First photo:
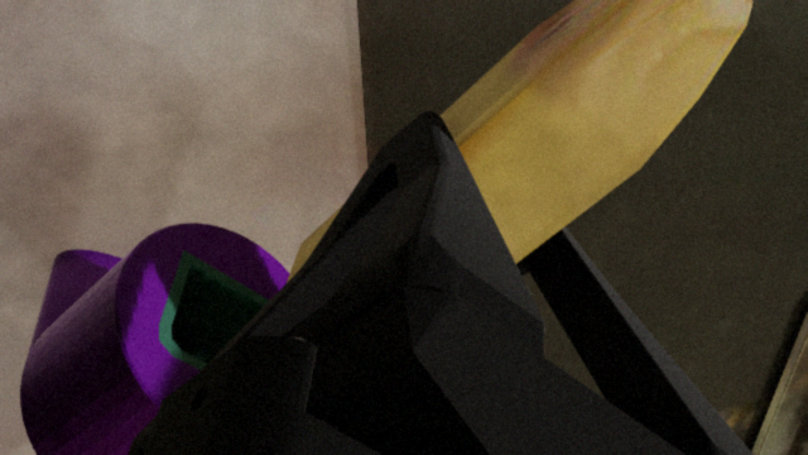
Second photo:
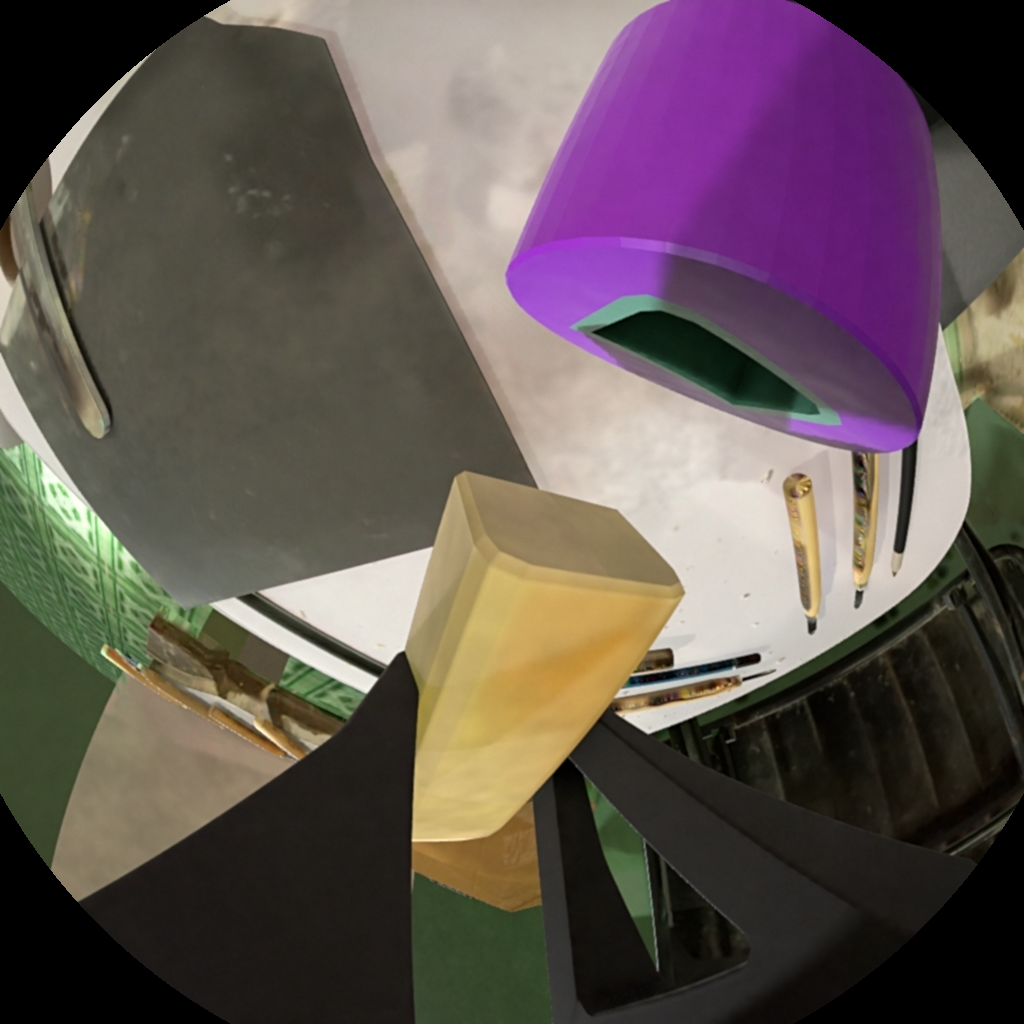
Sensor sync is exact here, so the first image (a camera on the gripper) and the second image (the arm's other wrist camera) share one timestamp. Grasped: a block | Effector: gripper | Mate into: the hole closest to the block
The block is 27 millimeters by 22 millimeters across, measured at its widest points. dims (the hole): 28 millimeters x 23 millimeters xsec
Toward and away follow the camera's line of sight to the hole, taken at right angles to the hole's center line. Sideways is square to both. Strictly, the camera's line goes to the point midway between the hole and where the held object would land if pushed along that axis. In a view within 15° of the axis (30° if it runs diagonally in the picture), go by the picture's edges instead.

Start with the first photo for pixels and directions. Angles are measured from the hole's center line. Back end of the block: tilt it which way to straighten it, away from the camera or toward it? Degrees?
Toward the camera, 6°
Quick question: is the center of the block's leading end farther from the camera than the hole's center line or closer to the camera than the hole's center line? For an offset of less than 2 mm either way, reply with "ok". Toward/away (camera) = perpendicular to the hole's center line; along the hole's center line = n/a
farther
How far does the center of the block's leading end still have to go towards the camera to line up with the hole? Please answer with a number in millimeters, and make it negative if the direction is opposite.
3.7
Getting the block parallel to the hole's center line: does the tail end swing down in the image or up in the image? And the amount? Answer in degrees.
down, 5 deg
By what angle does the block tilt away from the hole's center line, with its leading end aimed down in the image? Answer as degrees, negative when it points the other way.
5
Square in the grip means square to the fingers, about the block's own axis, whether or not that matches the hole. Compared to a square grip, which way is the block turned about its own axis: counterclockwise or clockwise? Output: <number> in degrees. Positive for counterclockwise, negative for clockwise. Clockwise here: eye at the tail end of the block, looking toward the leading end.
-8
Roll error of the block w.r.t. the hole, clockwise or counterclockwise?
clockwise
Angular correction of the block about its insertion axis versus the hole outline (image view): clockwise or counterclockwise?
counterclockwise
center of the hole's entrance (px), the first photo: (230, 329)
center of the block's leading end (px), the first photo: (335, 312)
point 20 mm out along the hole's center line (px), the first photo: (282, 291)
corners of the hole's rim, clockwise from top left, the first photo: (191, 263), (286, 318), (270, 397), (166, 342)
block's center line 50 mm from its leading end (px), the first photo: (500, 173)
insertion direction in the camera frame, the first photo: [-0.68, 0.48, 0.56]
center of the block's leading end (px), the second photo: (574, 528)
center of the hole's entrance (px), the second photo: (708, 367)
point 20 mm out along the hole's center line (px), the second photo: (656, 506)
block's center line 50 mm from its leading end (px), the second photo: (463, 752)
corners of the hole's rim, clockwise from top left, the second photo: (590, 332), (660, 303), (833, 419), (733, 404)
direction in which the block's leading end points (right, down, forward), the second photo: [0.33, -0.87, -0.37]
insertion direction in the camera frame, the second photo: [0.33, -0.91, -0.24]
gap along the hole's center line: 25.7 mm
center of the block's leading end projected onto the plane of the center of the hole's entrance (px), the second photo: (650, 329)
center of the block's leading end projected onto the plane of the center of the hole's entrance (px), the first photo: (265, 358)
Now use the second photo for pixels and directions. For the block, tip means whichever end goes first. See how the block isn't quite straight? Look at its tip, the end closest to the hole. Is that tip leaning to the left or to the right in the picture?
Right
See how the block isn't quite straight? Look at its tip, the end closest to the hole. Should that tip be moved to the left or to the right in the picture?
Left
